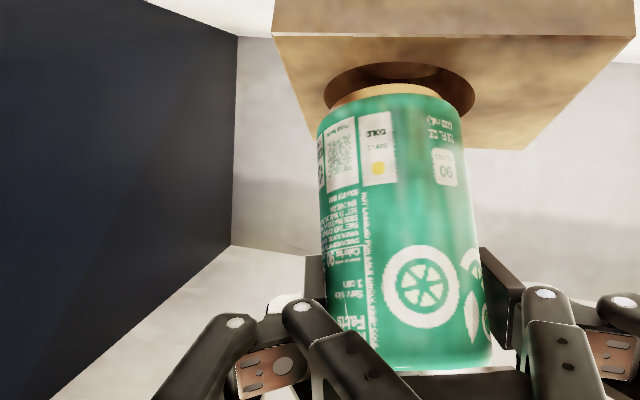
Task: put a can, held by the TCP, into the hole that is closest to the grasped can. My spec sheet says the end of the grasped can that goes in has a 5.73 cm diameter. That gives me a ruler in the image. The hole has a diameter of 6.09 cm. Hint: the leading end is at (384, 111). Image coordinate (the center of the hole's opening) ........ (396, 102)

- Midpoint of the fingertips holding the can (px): (392, 269)
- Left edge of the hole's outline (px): (323, 99)
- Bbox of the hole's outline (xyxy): [323, 61, 475, 131]
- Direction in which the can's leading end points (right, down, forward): [-0.04, -0.97, 0.26]
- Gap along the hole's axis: 4.6 mm
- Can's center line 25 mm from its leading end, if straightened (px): (380, 169)
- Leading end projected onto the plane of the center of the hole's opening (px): (385, 101)
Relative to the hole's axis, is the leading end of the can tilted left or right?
Left
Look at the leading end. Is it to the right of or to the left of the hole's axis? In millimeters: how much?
4.6 mm left
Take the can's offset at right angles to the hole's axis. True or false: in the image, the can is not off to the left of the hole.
False
